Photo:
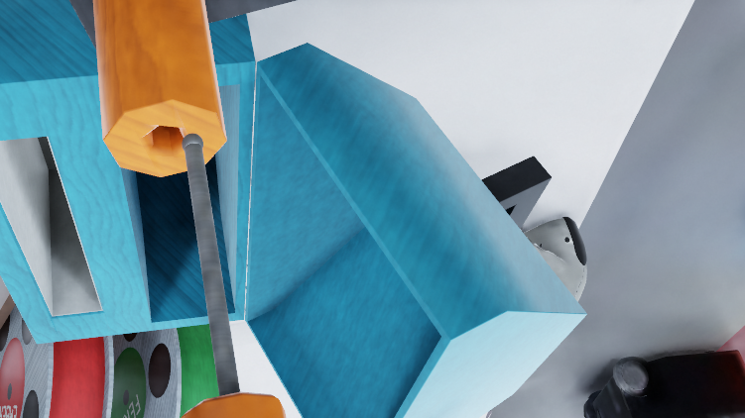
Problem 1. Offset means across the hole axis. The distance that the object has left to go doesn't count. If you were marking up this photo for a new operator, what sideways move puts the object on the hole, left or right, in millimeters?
Left, 4.5 mm
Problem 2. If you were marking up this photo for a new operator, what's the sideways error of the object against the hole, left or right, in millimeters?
Right, 4.5 mm
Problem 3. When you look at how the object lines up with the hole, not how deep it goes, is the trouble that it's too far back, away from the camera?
No
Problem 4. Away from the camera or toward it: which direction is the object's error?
Toward the camera.
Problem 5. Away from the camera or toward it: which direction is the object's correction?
Away from the camera.
